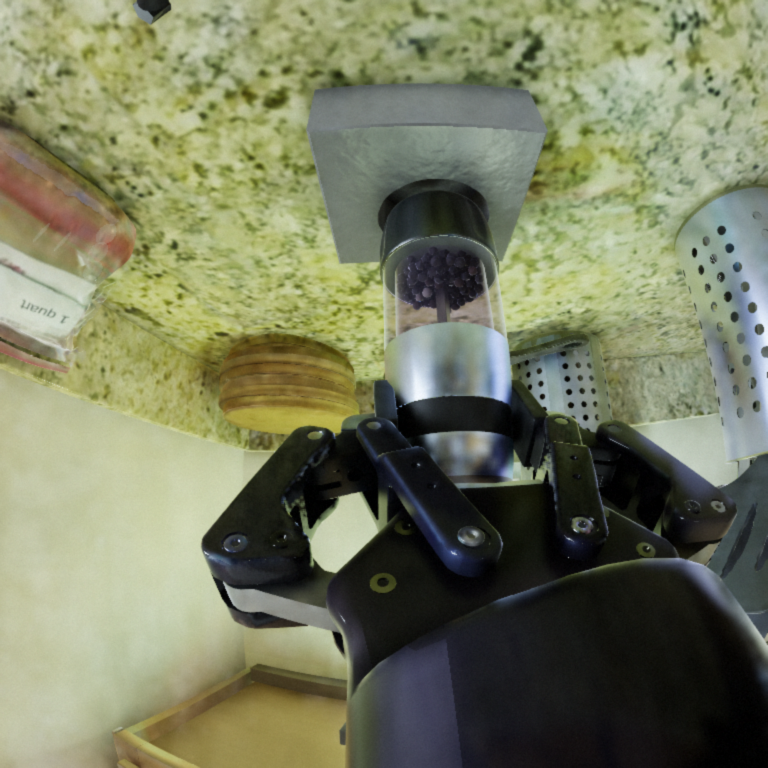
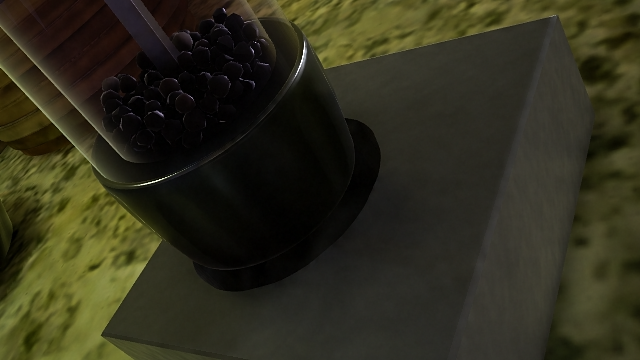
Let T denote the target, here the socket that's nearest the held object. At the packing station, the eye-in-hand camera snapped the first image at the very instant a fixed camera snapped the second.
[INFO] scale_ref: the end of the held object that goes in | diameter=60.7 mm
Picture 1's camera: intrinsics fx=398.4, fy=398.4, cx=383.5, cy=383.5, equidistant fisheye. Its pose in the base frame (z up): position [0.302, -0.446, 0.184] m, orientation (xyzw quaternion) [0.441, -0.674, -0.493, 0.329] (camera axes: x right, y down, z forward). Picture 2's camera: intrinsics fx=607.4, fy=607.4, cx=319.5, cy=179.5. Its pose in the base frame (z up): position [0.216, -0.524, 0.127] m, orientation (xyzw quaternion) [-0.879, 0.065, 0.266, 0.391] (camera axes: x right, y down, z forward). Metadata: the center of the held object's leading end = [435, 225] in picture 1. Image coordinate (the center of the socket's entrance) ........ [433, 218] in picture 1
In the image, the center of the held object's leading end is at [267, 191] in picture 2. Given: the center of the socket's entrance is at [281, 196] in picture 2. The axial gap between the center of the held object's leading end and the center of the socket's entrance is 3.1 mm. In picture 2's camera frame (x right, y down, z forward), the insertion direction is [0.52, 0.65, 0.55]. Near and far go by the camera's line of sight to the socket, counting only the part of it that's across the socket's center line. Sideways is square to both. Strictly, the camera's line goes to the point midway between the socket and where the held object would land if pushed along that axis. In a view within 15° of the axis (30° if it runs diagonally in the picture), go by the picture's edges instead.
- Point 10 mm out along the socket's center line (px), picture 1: [435, 232]
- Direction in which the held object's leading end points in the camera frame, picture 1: [0.00, -0.92, 0.39]
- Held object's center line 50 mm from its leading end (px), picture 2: [158, 47]
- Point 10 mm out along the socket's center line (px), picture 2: [260, 172]
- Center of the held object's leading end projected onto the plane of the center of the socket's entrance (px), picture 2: [273, 198]
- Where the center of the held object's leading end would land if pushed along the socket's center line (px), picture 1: [434, 221]
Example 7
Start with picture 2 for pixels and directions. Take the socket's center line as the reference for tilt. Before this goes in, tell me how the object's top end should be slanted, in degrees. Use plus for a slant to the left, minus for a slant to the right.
+3.5°
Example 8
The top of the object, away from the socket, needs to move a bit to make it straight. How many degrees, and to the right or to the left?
3.5° to the left
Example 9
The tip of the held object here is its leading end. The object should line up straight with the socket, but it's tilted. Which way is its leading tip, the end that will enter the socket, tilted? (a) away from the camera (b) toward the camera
a
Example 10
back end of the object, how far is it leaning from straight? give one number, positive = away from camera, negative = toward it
-4.2°
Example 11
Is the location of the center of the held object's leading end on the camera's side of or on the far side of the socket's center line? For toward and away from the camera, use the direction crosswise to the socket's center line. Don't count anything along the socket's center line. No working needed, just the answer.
Far side
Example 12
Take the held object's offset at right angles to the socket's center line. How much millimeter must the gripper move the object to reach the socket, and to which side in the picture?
2 mm to the right
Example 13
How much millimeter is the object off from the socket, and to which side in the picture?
2 mm to the left
